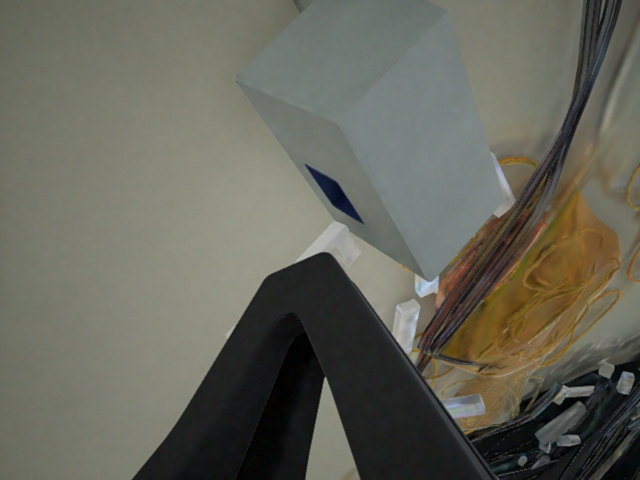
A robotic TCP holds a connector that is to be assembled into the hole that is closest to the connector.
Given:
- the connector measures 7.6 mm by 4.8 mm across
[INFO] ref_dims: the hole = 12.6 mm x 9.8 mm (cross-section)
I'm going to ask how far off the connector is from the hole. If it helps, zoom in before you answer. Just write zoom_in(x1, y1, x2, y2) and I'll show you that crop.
zoom_in(230, 110, 430, 310)
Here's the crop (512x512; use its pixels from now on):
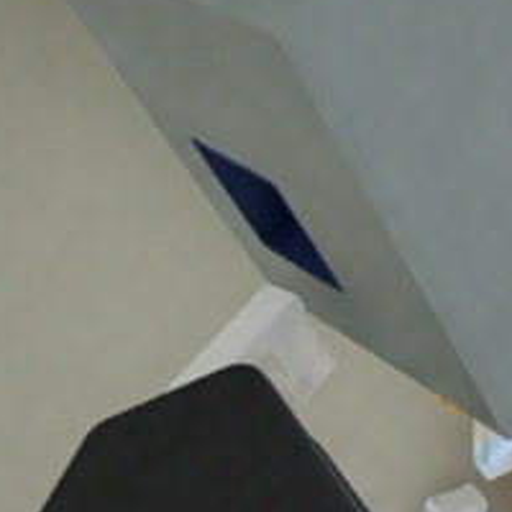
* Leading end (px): (308, 320)
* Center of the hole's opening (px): (268, 217)
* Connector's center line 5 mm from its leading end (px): (265, 366)
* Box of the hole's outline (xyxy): [193, 141, 342, 291]
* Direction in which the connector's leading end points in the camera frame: [0.68, -0.71, 0.17]
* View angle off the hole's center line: 77°
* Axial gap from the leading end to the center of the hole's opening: 2.6 mm
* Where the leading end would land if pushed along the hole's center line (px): (330, 297)
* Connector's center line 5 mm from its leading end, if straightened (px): (265, 366)

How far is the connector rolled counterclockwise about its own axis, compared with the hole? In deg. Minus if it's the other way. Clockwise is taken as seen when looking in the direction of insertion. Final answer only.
16

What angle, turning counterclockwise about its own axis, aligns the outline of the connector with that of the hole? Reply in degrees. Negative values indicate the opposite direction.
-16

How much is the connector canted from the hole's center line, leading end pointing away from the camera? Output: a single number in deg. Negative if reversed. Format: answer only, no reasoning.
1

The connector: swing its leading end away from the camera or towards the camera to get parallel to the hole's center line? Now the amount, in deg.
1° towards

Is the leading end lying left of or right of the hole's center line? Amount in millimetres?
7.6 mm right

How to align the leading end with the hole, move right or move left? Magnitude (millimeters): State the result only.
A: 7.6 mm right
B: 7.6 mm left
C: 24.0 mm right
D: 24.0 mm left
B

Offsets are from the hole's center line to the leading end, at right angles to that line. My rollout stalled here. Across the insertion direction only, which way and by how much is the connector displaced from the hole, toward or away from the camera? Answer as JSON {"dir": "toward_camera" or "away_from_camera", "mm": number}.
{"dir": "away_from_camera", "mm": 5.3}

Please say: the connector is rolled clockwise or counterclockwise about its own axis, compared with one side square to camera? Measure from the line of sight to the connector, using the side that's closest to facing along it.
Clockwise
